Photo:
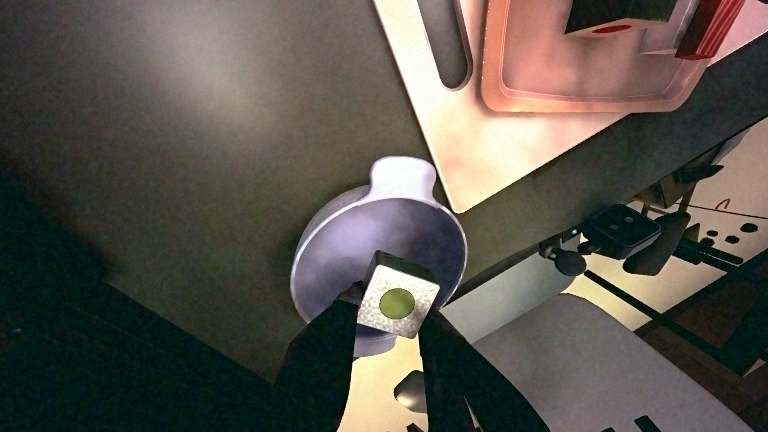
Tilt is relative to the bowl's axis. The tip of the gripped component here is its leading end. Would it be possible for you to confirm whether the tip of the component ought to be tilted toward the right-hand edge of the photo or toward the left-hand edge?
It ought to be tilted toward the left-hand edge.
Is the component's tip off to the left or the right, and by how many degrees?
The right, 6.7°
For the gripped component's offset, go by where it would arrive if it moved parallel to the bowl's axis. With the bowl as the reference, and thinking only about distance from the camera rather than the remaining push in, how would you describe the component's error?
Closer to the camera than the target
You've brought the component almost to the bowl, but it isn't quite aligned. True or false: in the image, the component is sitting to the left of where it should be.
False
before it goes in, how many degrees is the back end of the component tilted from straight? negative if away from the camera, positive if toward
+15.0°
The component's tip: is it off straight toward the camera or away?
Away, by 15.0°.
